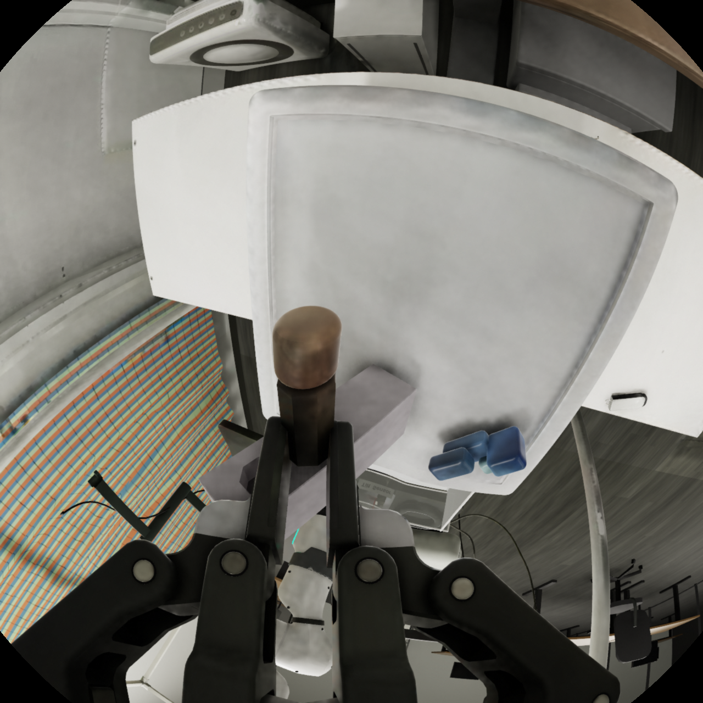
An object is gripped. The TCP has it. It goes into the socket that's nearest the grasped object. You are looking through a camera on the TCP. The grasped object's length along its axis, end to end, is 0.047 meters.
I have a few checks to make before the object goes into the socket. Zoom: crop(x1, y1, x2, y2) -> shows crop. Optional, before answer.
crop(150, 270, 430, 550)
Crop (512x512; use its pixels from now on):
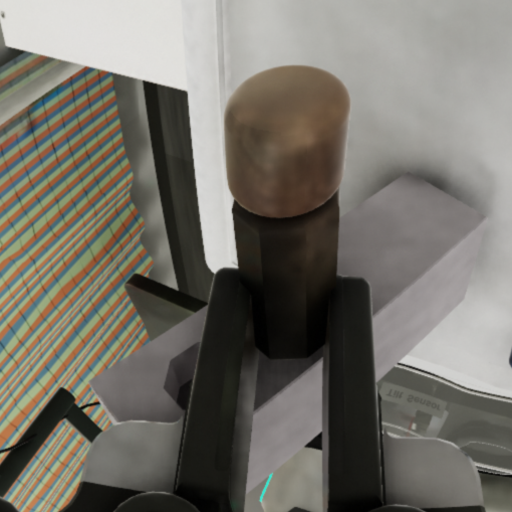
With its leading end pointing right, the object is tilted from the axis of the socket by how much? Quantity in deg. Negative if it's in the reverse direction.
1
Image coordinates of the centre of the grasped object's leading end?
[291, 330]
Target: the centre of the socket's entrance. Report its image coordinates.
[206, 375]
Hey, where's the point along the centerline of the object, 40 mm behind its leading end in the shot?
[281, 138]
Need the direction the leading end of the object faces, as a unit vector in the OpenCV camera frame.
[-0.06, 0.81, 0.58]
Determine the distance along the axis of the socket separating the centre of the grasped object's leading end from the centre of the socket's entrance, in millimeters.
11.6 mm
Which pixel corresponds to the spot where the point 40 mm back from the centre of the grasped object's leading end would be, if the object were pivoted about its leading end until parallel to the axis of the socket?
[286, 137]
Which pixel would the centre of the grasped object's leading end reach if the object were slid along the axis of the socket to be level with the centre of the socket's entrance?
[293, 366]
